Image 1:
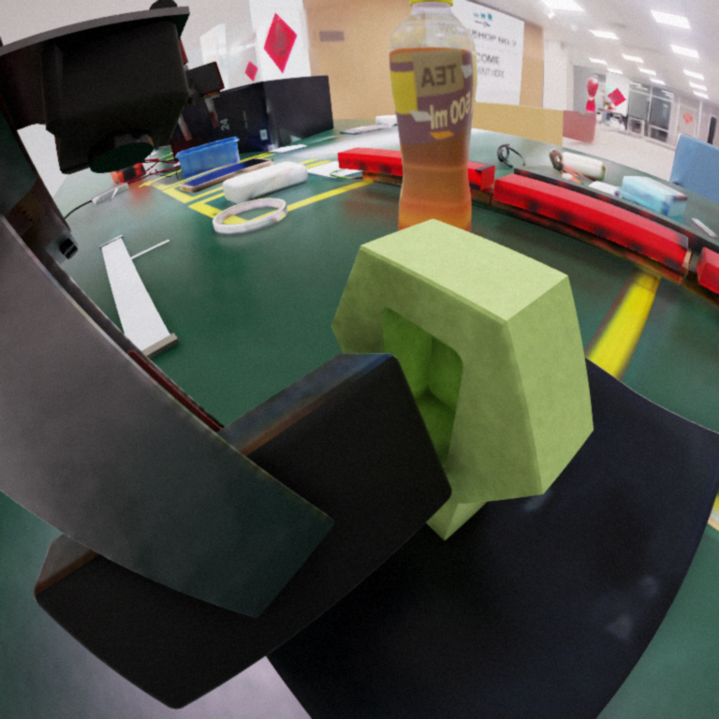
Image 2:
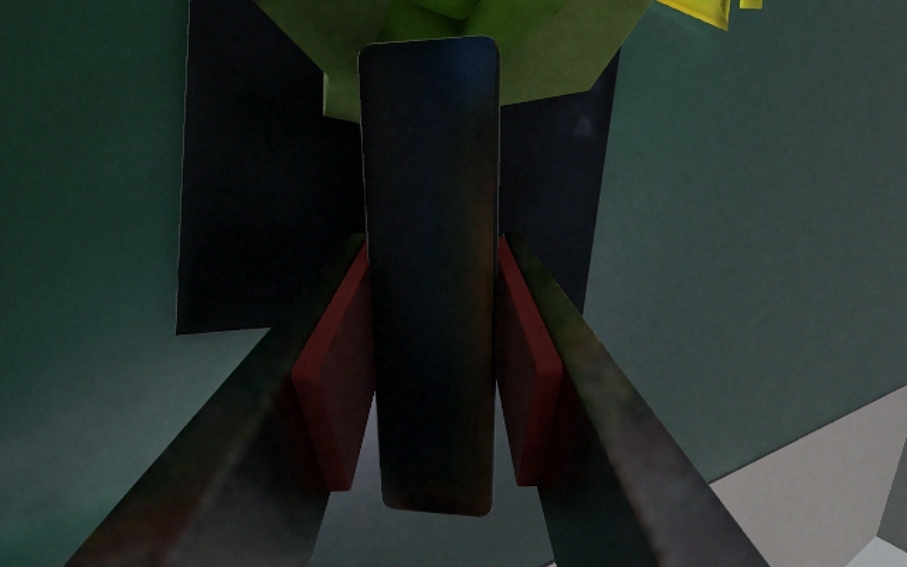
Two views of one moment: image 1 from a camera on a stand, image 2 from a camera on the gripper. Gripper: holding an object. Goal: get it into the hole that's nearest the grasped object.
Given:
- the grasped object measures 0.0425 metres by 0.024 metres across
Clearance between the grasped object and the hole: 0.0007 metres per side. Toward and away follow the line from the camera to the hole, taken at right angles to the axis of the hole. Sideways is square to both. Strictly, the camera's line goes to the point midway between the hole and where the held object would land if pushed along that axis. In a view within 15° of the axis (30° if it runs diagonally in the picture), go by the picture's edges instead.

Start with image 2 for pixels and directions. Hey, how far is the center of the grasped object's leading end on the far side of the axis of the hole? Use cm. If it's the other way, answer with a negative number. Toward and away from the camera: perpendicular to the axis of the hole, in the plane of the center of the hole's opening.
+0.4

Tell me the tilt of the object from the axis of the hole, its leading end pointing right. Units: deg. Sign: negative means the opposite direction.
-5
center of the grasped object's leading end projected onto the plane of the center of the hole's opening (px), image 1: [420, 408]

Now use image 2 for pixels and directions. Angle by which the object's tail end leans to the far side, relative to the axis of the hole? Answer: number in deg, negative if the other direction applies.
+1
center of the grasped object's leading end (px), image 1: [400, 422]

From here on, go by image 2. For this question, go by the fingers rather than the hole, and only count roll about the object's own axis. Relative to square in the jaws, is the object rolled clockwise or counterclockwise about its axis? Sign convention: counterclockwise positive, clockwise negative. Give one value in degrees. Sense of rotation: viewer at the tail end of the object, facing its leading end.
+8
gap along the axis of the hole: 0.7 cm
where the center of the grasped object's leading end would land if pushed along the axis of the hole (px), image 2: [445, 52]
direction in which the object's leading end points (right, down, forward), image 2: [-0.01, -0.98, -0.17]
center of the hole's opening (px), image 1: [417, 395]
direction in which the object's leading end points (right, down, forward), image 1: [0.74, -0.49, 0.47]
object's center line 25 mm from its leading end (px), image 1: [324, 483]
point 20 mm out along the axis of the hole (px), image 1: [354, 438]

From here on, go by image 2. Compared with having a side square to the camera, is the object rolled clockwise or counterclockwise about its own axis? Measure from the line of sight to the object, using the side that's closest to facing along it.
counterclockwise
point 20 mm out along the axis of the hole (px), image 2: [439, 144]
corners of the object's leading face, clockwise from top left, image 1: [342, 350], [399, 349], [457, 493], [401, 472]
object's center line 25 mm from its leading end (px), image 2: [445, 204]
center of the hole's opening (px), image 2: [446, 41]
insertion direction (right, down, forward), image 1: [0.79, -0.46, 0.40]

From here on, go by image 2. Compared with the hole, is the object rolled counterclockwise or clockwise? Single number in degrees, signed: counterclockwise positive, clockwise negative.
+31
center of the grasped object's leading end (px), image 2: [443, 87]

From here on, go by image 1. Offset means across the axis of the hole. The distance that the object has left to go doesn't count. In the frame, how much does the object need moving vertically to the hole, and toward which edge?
3 mm, toward the top edge

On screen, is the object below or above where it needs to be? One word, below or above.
below
